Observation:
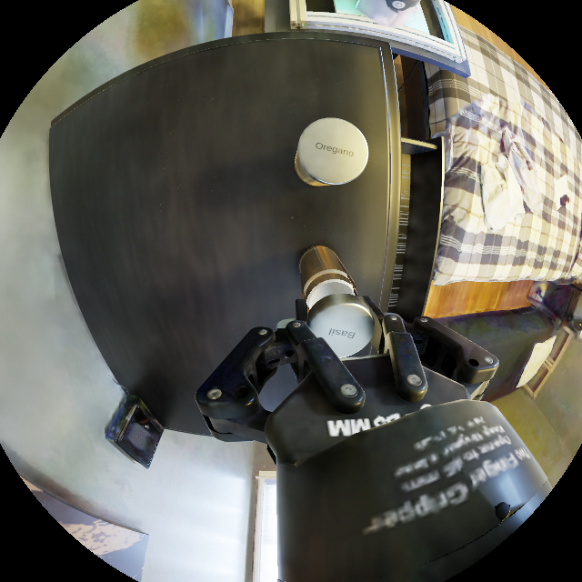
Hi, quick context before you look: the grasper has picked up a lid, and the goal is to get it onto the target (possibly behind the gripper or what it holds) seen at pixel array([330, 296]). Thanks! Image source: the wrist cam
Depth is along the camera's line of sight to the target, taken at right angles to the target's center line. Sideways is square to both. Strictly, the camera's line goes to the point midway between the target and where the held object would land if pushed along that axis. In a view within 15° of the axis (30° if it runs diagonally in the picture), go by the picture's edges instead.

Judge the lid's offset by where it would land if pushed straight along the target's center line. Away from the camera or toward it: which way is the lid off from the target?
away
